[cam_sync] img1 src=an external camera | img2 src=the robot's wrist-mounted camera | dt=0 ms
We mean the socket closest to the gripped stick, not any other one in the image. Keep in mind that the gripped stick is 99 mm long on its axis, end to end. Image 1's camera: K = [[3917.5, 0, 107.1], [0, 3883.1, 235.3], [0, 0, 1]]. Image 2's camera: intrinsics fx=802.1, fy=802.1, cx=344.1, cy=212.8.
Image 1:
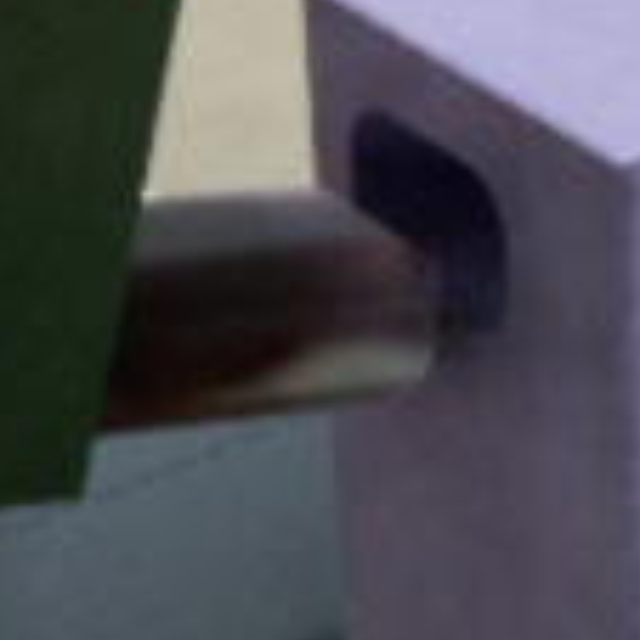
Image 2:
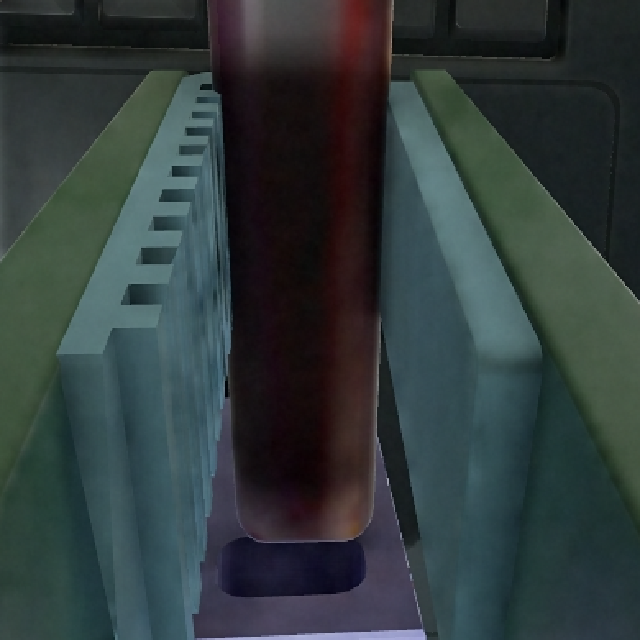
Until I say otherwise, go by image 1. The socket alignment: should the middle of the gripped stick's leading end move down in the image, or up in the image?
Up

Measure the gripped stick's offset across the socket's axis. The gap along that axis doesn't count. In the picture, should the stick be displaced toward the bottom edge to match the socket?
No

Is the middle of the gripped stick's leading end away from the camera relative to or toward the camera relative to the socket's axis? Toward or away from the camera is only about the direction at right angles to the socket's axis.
Away

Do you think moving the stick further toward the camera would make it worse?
No

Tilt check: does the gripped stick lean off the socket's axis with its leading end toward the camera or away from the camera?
Away
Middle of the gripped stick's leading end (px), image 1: (388, 288)
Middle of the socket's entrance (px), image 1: (427, 219)
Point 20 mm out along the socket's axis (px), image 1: (154, 319)
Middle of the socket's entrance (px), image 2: (291, 563)
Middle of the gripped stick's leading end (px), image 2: (305, 521)
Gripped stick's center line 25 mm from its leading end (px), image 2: (304, 347)
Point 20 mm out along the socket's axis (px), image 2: (288, 397)
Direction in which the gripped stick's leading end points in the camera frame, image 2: [-0.01, 0.91, 0.41]
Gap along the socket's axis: 2.0 mm
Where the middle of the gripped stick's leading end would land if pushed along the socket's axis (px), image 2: (305, 537)
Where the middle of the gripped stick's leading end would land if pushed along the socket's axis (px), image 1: (415, 278)
